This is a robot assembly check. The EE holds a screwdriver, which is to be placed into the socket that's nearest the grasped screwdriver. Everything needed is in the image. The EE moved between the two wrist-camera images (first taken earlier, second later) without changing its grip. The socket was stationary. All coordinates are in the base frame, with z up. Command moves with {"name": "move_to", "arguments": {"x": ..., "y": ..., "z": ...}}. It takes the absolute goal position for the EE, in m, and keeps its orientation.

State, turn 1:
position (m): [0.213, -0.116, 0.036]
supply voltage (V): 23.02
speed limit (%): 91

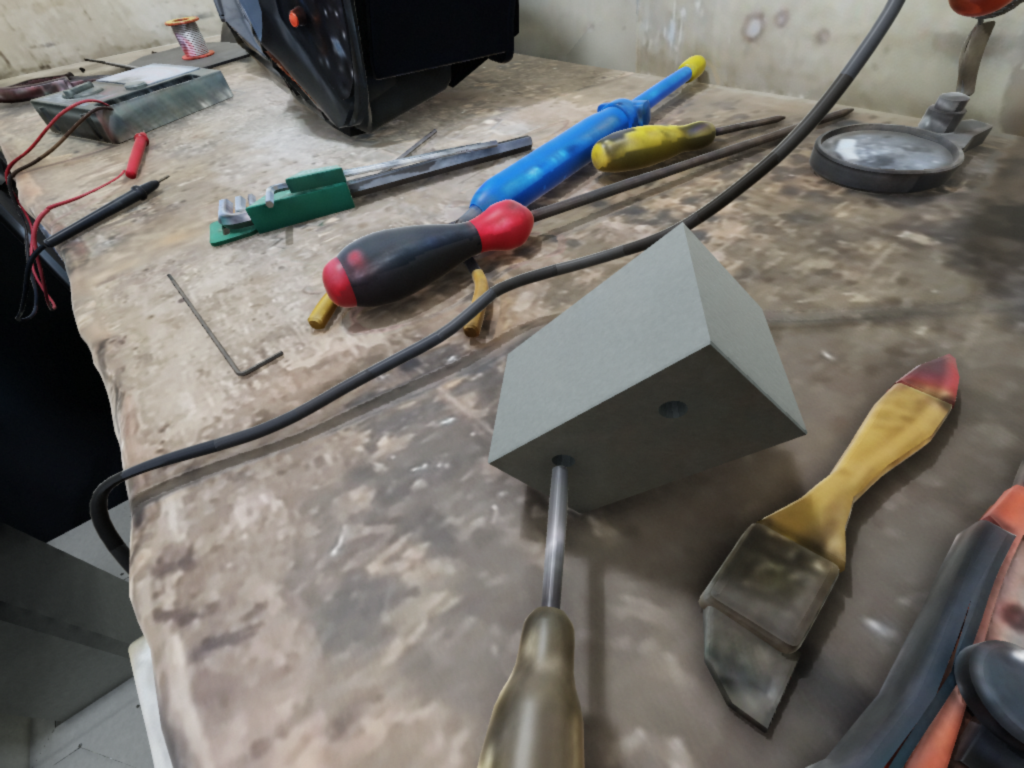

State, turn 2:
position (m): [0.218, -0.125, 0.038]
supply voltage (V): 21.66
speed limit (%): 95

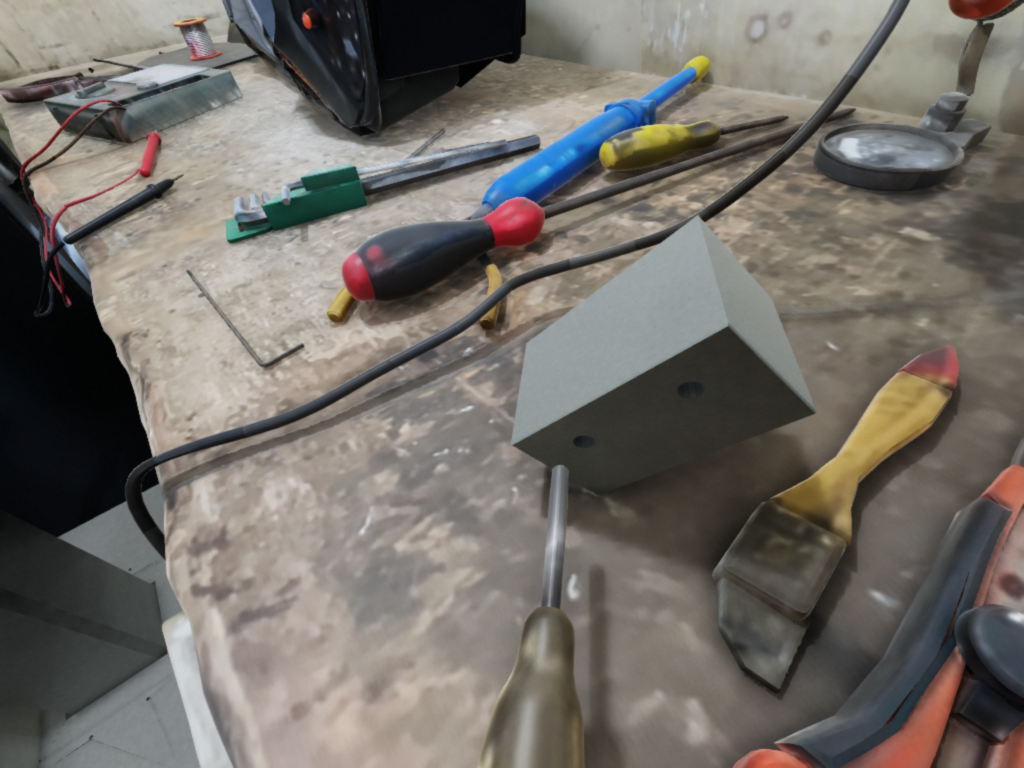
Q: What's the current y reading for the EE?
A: -0.125
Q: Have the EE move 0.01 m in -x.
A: {"name": "move_to", "arguments": {"x": 0.208, "y": -0.125, "z": 0.038}}
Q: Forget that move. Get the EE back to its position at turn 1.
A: {"name": "move_to", "arguments": {"x": 0.213, "y": -0.116, "z": 0.036}}
